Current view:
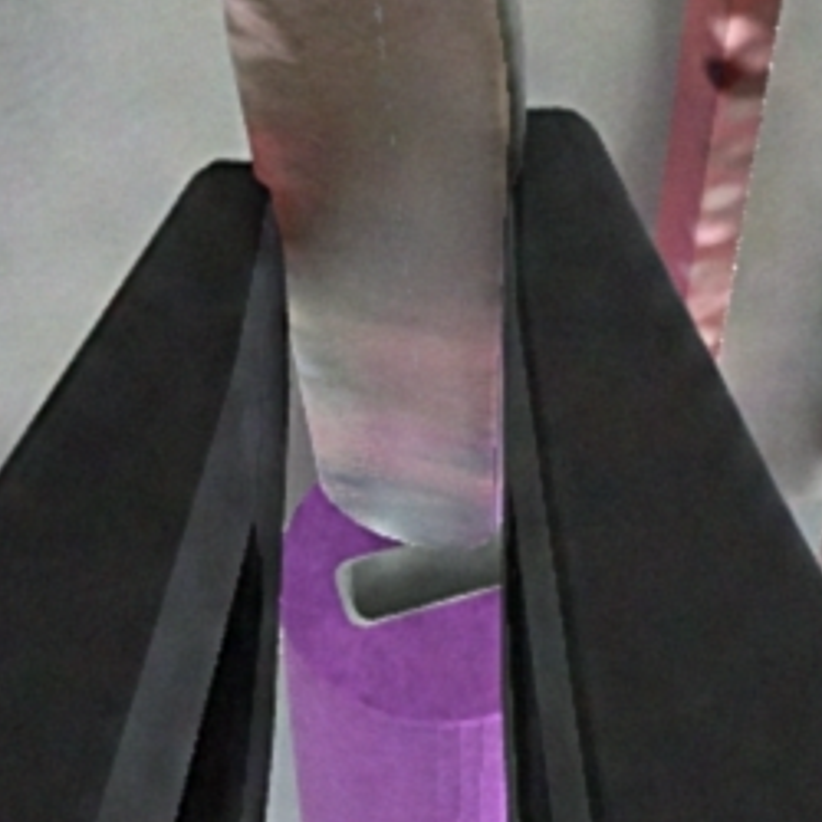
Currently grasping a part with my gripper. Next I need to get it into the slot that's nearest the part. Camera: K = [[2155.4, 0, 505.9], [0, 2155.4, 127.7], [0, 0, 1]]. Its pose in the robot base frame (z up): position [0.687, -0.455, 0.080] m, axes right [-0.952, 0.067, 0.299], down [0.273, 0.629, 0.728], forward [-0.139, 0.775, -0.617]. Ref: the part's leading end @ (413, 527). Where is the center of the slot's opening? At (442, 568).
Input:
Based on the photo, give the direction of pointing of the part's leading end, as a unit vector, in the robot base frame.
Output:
[0.00, 0.95, -0.30]
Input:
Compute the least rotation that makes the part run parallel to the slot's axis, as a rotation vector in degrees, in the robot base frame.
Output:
[17, -2, -6]
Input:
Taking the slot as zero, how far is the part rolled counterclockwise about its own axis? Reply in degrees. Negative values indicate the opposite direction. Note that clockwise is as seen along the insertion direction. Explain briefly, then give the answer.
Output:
Across its leading end, its midline runs from (370, 515) to (456, 540)
Matched to the slot, that would run from (370, 541) to (456, 514)
So it's rolled about 34° clockwise
So: -34
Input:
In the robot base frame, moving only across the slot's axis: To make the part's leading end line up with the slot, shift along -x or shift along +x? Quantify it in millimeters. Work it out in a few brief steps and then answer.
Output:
Move right ≈ 2.1 mm, along [-0.96, 0.10, 0.28]
Move to the far side ≈ 4.1 mm, along [-0.28, 0.03, -0.96]
x: 2.1 × -0.96 + 4.1 × -0.28 = -3.2 mm
So: -x, 3.2 mm
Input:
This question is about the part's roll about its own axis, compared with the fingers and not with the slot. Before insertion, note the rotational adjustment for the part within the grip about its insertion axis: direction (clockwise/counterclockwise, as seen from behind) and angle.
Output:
Counterclockwise, 15°
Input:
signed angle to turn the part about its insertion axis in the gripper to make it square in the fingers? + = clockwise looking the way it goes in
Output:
-15°
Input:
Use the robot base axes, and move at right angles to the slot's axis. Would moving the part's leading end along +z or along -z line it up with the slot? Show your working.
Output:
Move right ≈ 2.1 mm, along [-0.96, 0.10, 0.28]
Move to the far side ≈ 4.1 mm, along [-0.28, 0.03, -0.96]
z: 2.1 × 0.28 + 4.1 × -0.96 = -3.3 mm
So: -z
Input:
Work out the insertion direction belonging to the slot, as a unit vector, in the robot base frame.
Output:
[0.10, 0.99, 0.00]
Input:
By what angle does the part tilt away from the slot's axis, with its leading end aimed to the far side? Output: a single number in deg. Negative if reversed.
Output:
+18
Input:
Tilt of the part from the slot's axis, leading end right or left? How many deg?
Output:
Right, 1°
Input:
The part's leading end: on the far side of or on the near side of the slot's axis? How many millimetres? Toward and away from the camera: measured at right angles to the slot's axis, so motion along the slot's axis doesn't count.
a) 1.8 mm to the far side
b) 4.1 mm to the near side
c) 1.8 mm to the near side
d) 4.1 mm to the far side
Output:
b
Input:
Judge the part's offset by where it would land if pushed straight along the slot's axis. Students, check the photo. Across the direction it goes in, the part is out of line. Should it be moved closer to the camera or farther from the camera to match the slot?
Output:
Farther
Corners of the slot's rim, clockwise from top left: (340, 565), (523, 514), (545, 571), (358, 625)
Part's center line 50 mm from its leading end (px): (397, 305)
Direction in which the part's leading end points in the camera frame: [-0.02, 0.38, 0.92]
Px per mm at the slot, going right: 13.3
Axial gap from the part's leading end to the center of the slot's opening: 12.9 mm
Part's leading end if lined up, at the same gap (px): (443, 476)
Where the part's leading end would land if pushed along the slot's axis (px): (414, 617)
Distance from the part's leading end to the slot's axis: 4.6 mm
